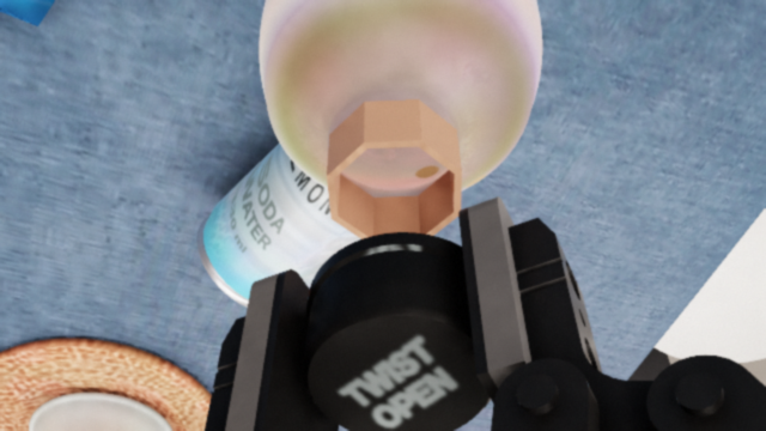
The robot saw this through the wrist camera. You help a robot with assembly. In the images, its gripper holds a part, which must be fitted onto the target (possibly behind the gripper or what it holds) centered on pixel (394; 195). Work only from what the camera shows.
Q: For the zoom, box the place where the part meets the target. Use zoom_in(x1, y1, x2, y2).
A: zoom_in(260, 0, 680, 420)
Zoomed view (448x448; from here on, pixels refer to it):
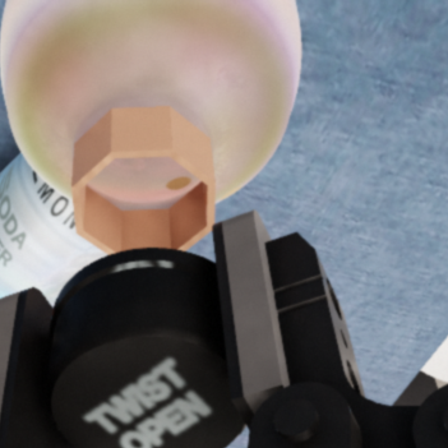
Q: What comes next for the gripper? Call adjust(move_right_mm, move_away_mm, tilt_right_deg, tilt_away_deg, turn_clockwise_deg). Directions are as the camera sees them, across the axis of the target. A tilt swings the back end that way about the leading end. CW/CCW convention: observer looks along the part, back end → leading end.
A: adjust(-1.0, -2.8, 2, 2, 0)
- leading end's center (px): (153, 326)
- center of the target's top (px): (144, 208)
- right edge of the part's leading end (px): (256, 325)
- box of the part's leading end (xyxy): [51, 247, 256, 396]
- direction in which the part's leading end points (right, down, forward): [0.02, -0.61, 0.79]
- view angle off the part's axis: 44°
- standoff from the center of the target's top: 27 mm
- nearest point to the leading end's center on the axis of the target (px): (146, 314)
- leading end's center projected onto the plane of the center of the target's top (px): (150, 219)
